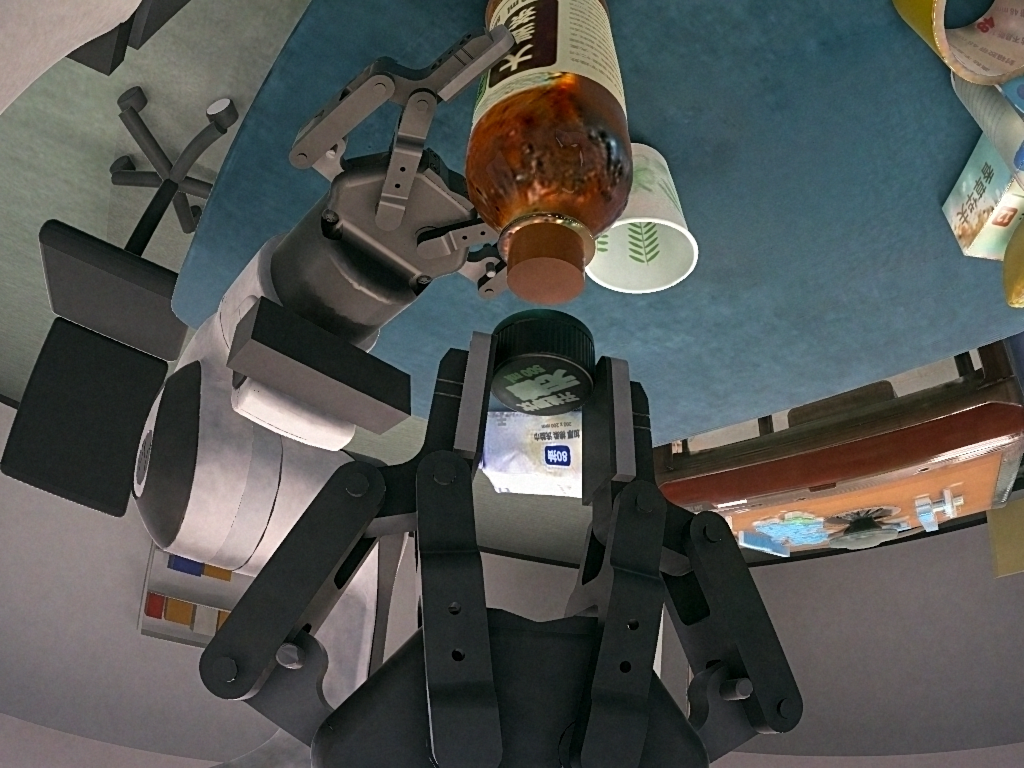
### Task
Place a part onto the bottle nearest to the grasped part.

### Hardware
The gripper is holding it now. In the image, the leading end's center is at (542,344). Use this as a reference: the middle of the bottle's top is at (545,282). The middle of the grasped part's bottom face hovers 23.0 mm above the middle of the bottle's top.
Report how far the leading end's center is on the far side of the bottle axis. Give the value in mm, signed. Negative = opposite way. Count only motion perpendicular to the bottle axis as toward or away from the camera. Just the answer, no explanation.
0.0
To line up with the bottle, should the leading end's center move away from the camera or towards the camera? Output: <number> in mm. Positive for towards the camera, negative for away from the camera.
0.0
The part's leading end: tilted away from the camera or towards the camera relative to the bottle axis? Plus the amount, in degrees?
away, 10.2 deg
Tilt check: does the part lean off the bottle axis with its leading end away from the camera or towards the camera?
away
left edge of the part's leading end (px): (490,341)
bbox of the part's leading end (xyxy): [490, 308, 594, 375]
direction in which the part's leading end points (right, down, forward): [0.07, -0.80, 0.59]
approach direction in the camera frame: [0.08, -0.90, 0.44]
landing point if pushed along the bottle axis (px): (546,282)
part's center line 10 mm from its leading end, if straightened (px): (540,374)
